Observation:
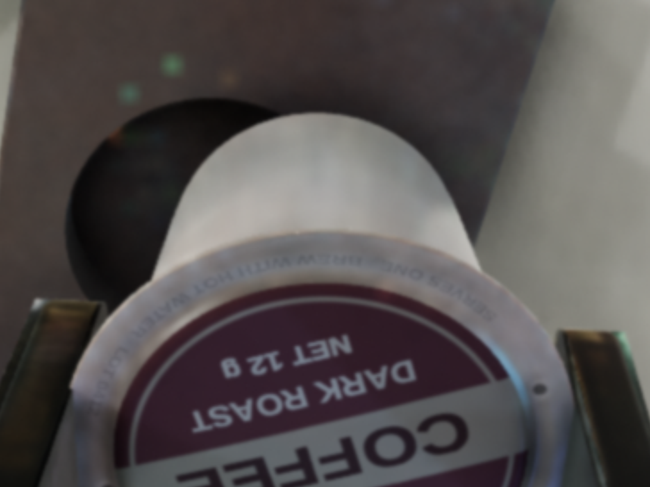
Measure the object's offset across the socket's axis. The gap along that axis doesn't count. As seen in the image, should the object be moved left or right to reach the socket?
Left

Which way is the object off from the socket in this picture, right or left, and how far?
Right, 14 mm

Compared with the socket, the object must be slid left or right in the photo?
Left

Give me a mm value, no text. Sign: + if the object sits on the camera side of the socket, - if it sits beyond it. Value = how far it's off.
1

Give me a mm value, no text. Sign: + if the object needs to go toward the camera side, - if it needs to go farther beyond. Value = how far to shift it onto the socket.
-1

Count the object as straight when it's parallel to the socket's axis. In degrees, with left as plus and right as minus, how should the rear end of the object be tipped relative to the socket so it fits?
-7°

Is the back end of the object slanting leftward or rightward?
It slants leftward.

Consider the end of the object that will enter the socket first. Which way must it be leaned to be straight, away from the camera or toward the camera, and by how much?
Away from the camera, 3°

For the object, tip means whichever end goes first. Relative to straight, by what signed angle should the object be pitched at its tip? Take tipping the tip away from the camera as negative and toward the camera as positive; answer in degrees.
-3°
